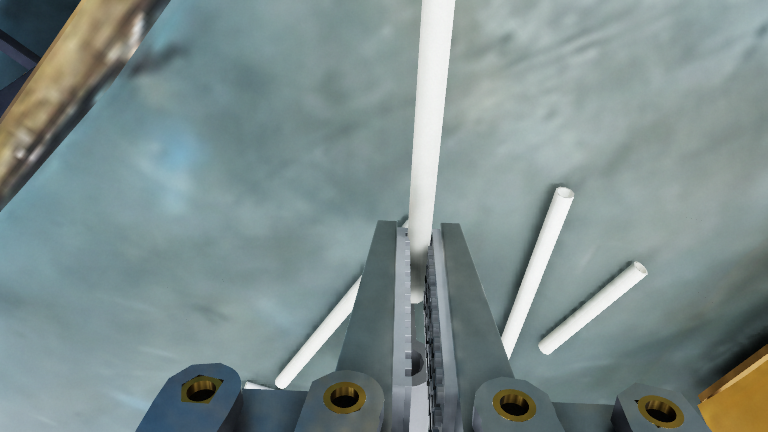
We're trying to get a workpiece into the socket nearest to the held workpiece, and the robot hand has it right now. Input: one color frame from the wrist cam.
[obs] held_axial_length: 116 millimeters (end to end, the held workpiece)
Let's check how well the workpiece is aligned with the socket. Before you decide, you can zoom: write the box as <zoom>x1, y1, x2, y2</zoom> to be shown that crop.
<zoom>260, 182, 510, 432</zoom>
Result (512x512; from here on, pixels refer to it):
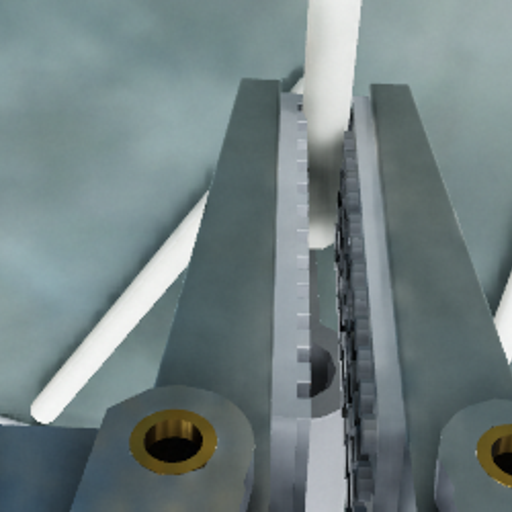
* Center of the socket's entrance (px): (302, 368)
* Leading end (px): (316, 232)
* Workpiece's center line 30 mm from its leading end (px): (330, 57)
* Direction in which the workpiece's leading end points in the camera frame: [-0.02, 0.72, 0.69]
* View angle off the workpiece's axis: 38 deg
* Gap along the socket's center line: 0.033 m
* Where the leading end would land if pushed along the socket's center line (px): (303, 387)

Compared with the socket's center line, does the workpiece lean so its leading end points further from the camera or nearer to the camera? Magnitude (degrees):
Further, 4 deg

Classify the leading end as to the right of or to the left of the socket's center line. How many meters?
0.000 m

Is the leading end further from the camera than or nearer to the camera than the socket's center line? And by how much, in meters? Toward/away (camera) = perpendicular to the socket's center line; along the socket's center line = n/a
Nearer, 0.003 m

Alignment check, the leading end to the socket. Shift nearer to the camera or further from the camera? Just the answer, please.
Further
